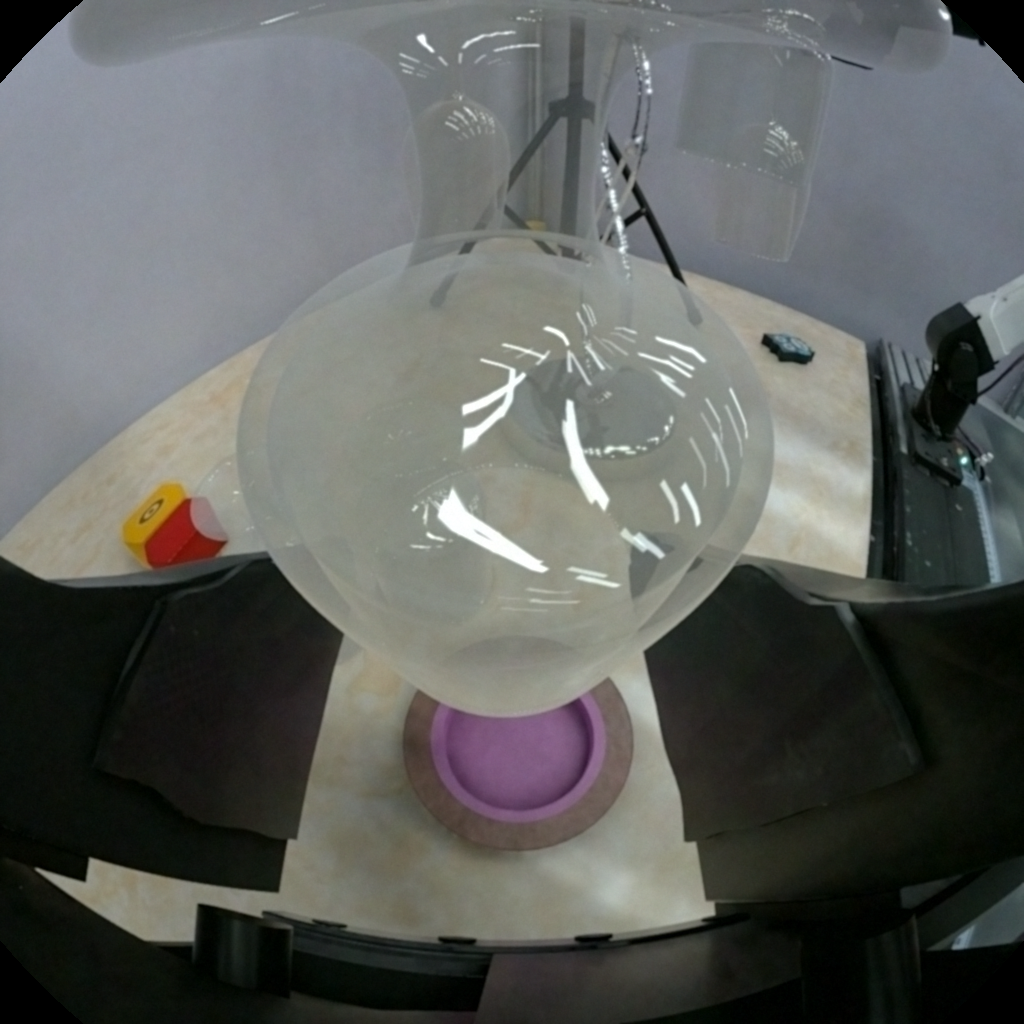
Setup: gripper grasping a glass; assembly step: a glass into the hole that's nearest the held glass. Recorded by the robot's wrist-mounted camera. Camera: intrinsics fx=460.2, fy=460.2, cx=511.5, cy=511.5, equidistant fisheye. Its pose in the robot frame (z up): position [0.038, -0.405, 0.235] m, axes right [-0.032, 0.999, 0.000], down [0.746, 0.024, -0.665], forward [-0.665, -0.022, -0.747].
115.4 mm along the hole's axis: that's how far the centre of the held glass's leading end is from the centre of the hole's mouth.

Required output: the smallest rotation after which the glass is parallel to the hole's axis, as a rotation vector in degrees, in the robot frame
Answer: [1, -13, 0]
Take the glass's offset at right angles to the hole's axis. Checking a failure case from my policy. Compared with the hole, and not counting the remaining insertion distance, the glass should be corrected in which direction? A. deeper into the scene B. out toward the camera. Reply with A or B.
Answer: B
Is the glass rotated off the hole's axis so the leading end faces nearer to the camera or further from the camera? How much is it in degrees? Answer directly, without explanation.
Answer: further, 13 degrees
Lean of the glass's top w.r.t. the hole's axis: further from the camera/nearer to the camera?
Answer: nearer
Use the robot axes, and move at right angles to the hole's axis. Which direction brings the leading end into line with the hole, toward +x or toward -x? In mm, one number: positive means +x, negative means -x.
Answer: 11.4
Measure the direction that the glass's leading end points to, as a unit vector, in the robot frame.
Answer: [-0.22, -0.02, -0.98]
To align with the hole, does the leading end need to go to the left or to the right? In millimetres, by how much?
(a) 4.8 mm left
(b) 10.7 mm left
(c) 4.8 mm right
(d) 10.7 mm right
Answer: c
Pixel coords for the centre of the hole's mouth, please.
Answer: (518, 737)
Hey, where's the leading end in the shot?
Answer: (504, 577)
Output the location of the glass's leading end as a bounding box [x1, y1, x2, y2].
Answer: [369, 463, 640, 716]
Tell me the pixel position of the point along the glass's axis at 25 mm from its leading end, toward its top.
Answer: (505, 531)
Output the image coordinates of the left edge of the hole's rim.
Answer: (442, 734)
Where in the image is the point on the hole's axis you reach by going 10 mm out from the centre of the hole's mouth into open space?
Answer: (518, 731)
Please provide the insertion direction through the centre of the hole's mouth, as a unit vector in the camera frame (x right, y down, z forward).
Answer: [0.00, 0.67, 0.75]
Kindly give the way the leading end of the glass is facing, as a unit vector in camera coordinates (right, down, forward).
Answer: [-0.02, 0.49, 0.87]
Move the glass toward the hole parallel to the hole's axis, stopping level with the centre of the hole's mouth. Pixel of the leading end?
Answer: (508, 713)
